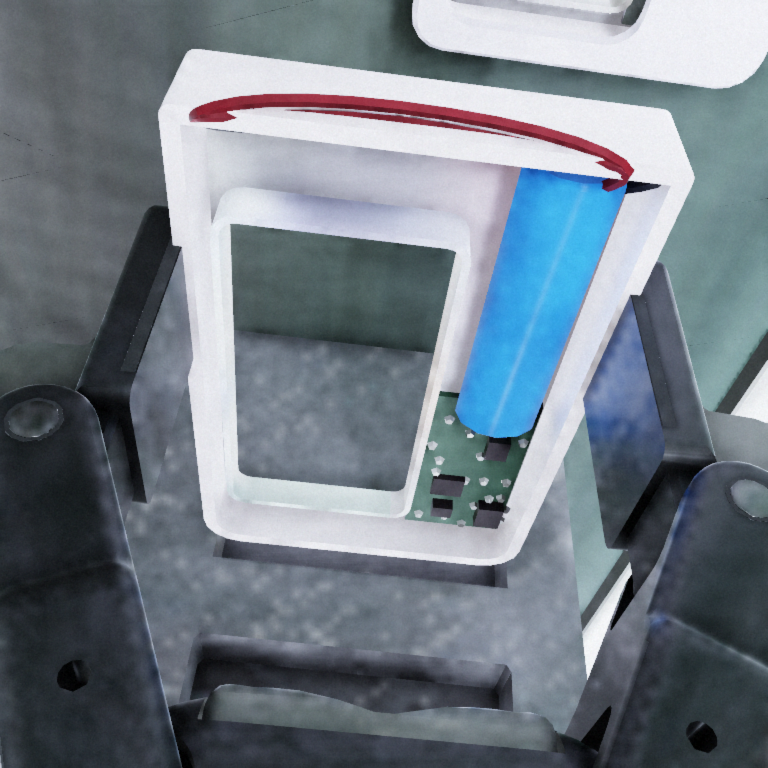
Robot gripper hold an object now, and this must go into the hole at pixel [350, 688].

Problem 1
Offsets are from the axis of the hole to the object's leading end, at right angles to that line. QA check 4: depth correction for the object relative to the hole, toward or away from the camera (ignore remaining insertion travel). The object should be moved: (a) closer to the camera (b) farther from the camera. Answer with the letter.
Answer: a
